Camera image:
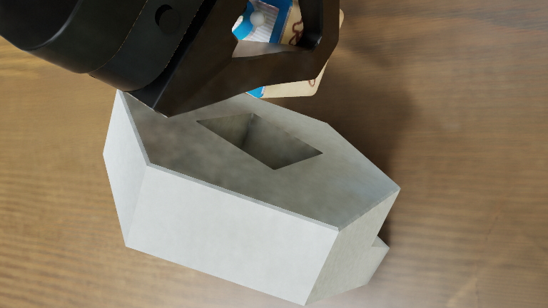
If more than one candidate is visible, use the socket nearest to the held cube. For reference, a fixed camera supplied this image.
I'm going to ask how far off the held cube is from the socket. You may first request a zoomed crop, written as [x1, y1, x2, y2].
[70, 0, 340, 270]
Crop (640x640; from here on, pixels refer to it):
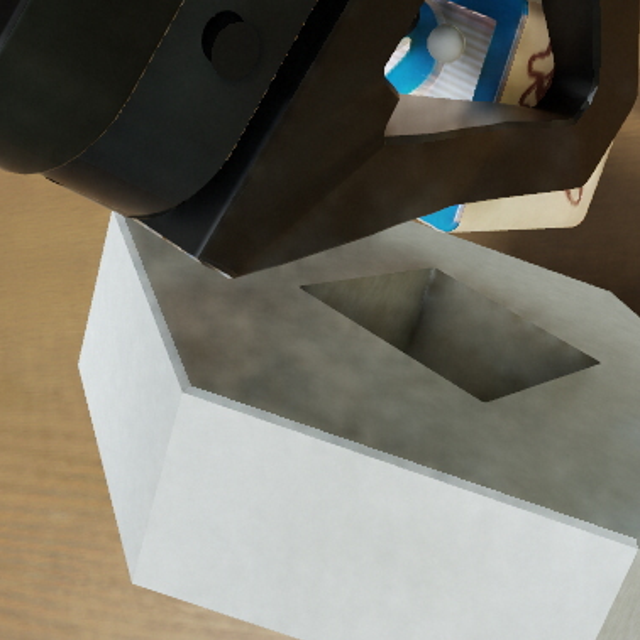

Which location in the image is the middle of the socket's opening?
(456, 326)

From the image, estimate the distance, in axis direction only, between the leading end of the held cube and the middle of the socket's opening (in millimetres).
14.4

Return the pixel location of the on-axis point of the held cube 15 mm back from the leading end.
(472, 86)

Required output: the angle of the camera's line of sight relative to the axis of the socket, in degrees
69

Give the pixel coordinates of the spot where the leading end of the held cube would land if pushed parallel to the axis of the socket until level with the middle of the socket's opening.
(407, 284)

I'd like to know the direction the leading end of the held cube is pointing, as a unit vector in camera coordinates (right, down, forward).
[-0.31, 0.87, 0.37]

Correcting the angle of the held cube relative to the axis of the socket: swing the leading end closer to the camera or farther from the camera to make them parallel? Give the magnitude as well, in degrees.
0°

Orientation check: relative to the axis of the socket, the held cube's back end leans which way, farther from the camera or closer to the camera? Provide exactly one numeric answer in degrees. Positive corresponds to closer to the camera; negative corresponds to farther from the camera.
0

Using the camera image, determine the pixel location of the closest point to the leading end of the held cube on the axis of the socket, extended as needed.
(491, 229)

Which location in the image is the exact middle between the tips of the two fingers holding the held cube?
(503, 99)

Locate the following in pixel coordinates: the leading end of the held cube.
(438, 191)

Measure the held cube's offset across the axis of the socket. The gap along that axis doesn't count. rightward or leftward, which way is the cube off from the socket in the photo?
leftward

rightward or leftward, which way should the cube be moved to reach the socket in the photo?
rightward

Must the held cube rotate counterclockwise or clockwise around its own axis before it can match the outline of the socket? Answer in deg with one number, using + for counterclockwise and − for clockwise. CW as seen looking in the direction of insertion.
4

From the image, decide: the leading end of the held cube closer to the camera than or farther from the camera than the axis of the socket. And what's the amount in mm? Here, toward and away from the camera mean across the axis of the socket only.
9.5 mm farther

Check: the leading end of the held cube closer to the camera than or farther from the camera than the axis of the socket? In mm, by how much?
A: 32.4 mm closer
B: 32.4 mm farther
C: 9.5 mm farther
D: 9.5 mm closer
C

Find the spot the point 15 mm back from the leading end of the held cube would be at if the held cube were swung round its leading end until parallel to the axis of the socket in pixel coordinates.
(473, 87)
